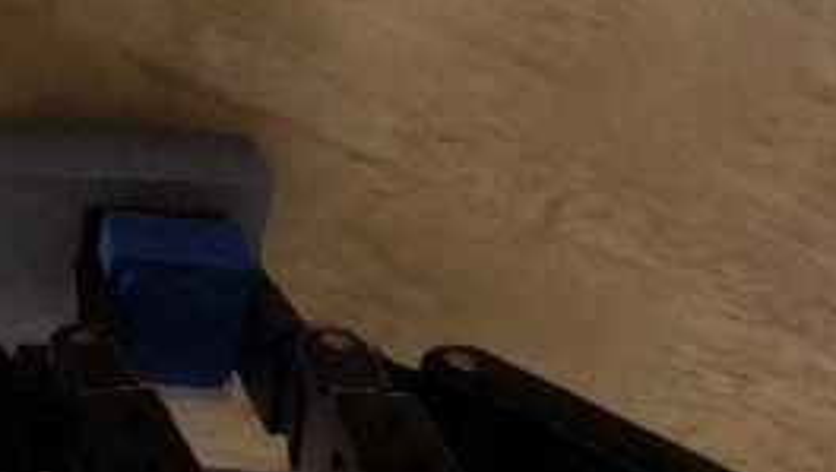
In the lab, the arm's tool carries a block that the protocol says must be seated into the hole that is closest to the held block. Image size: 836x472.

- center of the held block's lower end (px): [160, 273]
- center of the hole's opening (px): [147, 268]
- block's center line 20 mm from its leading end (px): [173, 326]
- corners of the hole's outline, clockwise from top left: [85, 207], [224, 214], [204, 324], [76, 318]
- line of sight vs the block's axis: 35°
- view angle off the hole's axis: 36°
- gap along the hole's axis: 5.9 mm
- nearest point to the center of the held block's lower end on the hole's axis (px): [150, 282]
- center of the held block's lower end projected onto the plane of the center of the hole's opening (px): [156, 259]
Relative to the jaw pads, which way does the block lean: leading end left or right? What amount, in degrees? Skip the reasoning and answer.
0°
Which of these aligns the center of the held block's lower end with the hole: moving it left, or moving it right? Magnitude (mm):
left, 2.7 mm
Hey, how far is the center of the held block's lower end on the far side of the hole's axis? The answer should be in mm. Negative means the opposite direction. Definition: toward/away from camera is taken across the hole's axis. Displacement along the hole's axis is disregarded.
-2.2
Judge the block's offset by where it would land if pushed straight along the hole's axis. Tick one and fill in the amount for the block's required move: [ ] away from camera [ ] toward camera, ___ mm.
Away from camera, 2.2 mm
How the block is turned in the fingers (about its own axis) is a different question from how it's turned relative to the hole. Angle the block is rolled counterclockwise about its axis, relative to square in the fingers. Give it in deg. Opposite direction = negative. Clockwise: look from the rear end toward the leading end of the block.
-6
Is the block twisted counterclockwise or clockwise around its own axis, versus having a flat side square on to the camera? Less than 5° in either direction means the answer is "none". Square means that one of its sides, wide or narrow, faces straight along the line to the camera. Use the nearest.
clockwise
